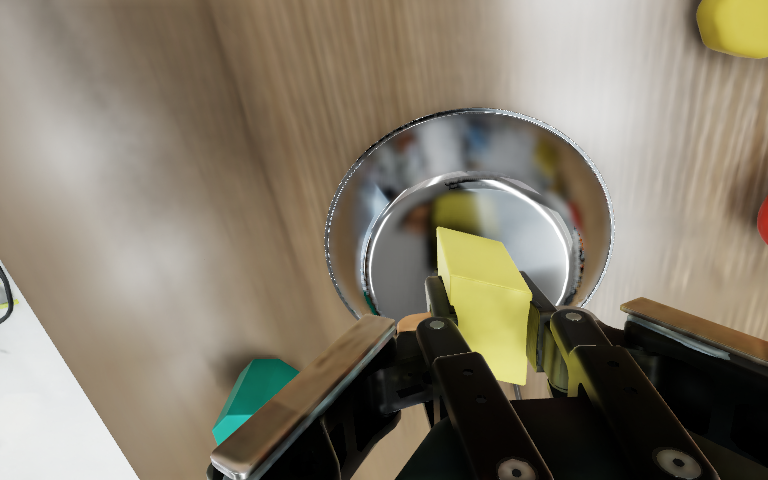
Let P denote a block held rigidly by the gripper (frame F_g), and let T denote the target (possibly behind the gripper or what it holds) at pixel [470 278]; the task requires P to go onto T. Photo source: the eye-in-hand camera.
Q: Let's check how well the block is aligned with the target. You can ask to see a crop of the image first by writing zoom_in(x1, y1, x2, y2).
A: zoom_in(310, 70, 690, 450)
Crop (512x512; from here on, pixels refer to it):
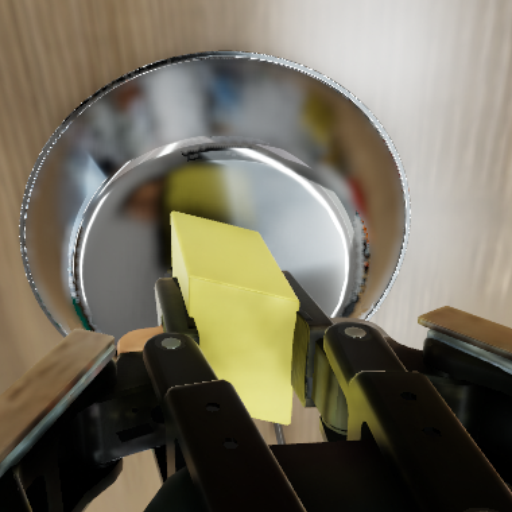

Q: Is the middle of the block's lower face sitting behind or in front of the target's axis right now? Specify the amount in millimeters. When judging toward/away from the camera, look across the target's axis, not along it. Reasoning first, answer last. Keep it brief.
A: Leading end at (214, 277), target at (216, 281)
Gap along the axis ≈ 3.8 mm
Pushed straight on, it lands at (213, 271)
Its miss has a component of 10.5 px toward the viewer
Scale that way ≈ 2.65 px/mm
Offset = 10.5 / 2.65 = 4.0 mm
Answer: in front, 4.0 mm

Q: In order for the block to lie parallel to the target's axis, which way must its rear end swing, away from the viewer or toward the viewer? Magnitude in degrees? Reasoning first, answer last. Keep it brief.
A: If it were straight, the block would be seen about 32° from end-on
It's seen about 31° from end-on
Its rear end leans 32 - 31 = 1° toward the viewer, so its leading end points away from the viewer
Answer: away, 1°

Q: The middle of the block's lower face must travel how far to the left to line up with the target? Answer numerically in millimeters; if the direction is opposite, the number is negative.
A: -0.1

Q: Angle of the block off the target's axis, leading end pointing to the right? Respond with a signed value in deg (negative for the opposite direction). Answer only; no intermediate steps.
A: -4

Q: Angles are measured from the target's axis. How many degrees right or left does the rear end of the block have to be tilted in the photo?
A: 4° left.

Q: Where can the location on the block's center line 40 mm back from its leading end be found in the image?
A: (242, 355)

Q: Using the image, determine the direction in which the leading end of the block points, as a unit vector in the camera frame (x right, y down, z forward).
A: [0.01, -0.42, 0.91]

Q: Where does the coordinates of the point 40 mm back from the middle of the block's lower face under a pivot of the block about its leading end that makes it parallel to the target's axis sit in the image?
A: (232, 360)

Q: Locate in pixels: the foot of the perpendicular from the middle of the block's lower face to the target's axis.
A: (217, 287)
